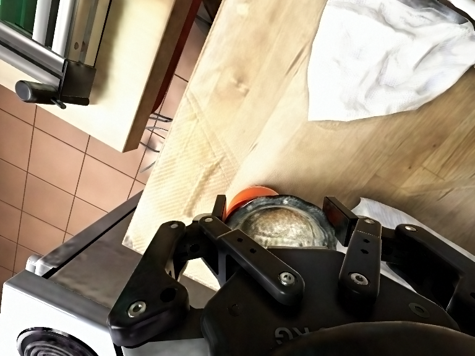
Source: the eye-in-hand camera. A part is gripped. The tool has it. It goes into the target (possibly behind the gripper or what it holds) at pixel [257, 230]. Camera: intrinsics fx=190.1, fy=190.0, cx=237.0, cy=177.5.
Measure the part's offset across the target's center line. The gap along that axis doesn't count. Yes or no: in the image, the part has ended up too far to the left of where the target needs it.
No

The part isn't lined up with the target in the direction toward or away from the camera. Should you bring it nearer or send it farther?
Farther
